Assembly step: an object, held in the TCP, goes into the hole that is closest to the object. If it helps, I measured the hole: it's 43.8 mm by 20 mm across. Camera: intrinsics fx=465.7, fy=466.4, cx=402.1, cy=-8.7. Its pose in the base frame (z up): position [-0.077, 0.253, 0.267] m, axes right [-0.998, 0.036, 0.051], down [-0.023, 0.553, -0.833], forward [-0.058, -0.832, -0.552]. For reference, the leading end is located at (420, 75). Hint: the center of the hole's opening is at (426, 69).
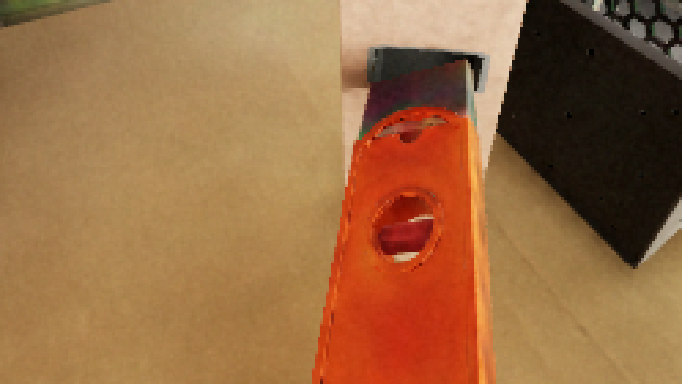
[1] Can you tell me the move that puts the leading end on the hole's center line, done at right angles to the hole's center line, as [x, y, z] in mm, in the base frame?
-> [-2.4, 0.2, -1.7]
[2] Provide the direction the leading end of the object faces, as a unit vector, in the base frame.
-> [-0.10, -0.99, 0.08]
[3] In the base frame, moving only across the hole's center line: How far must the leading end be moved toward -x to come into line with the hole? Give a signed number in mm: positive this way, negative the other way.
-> 2.4
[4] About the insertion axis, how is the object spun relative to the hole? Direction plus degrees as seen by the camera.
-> CCW 25°
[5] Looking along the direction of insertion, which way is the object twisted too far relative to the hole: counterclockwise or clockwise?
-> counterclockwise
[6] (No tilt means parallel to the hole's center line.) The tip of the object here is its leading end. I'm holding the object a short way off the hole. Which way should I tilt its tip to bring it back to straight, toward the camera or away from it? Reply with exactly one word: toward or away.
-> away
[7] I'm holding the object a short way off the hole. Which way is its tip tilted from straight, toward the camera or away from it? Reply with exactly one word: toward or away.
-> toward
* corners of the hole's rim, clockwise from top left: (373, 46), (484, 54), (477, 91), (372, 82)
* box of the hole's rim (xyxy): [372, 46, 484, 91]
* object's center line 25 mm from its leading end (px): (418, 129)
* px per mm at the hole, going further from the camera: 1.8
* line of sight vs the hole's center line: 43 degrees
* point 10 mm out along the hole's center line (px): (426, 87)
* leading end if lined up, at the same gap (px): (426, 79)
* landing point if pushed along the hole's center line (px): (421, 65)
